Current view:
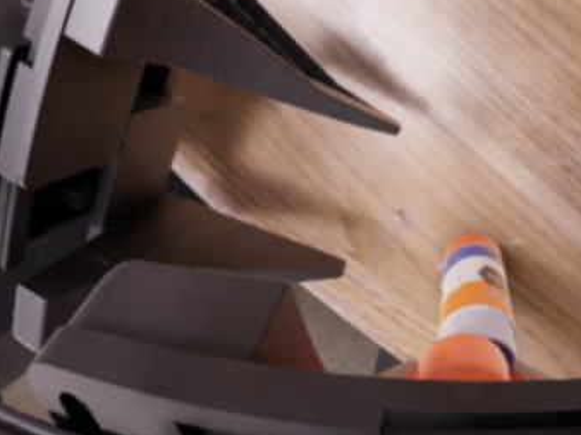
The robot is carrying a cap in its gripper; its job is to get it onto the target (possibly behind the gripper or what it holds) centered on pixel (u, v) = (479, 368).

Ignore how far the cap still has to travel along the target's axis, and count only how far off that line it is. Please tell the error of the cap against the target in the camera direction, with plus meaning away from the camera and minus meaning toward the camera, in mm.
-1.8 mm

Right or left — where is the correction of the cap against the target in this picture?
Right

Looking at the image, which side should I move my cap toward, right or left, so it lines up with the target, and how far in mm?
Right, 5.0 mm

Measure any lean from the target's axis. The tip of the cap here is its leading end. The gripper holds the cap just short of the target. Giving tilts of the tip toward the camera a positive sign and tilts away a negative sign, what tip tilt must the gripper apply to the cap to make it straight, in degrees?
+10°

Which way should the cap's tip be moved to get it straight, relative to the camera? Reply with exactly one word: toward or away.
toward

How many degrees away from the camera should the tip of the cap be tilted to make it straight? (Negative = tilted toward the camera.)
-10°
